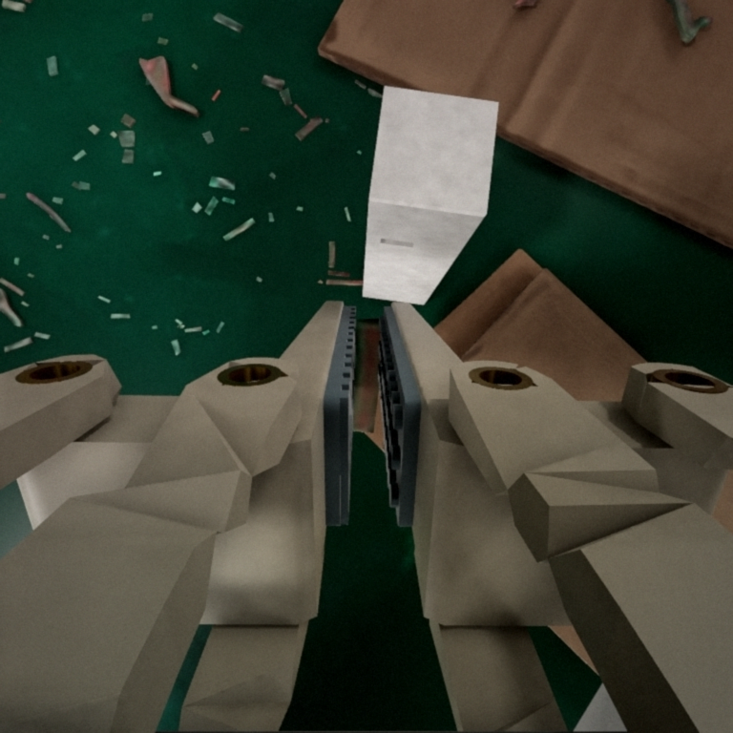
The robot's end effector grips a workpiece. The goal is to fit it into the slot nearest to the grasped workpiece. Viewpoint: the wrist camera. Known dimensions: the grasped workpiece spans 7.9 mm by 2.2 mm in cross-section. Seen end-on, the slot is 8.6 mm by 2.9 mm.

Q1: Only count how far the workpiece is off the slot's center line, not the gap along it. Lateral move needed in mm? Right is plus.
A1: 4 mm
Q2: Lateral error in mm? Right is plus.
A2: -4 mm
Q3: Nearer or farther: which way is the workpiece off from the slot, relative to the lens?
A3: Farther
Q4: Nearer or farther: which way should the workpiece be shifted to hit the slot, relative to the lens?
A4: Nearer
